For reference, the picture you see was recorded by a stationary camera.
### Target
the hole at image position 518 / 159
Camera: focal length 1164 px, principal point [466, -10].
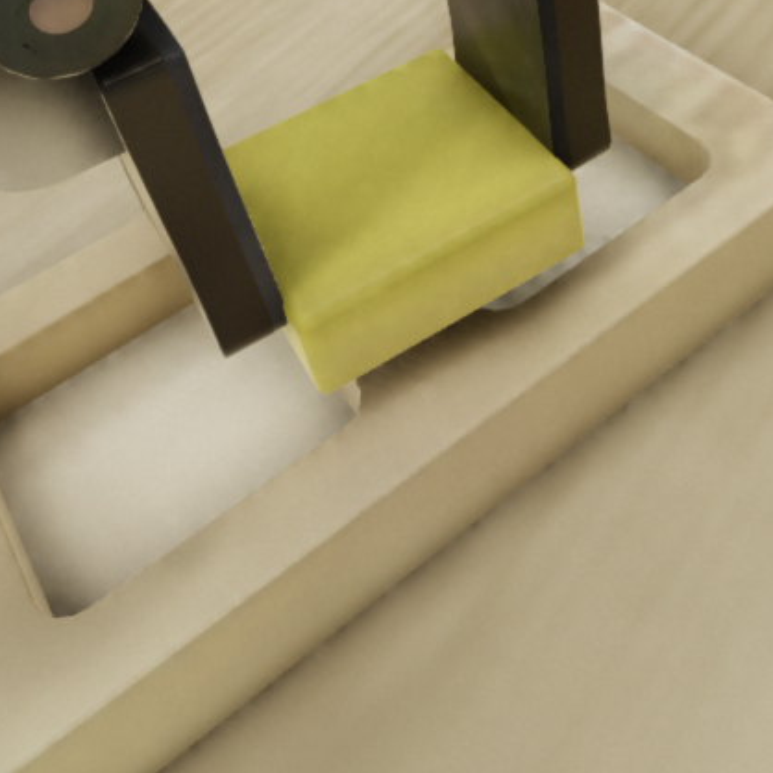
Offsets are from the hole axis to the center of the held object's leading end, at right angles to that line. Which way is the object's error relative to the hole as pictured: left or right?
Left

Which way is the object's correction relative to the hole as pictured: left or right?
Right

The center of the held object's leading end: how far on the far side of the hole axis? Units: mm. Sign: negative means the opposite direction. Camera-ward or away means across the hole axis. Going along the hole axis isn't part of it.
-14.6

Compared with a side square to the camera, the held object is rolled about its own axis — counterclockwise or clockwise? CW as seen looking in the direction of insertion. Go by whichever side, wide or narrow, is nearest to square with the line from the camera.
counterclockwise

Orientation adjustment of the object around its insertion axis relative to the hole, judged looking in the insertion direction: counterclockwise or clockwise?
counterclockwise

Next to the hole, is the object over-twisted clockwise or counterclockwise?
clockwise

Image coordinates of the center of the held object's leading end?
[397, 238]

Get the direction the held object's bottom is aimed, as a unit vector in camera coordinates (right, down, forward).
[0.15, 0.82, 0.55]

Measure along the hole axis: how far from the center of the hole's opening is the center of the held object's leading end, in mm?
5.8 mm

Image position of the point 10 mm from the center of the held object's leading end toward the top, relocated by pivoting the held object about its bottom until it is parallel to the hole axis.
[379, 172]

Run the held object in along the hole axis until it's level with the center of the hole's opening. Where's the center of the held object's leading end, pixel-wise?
[406, 273]

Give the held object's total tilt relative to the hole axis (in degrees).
0.1
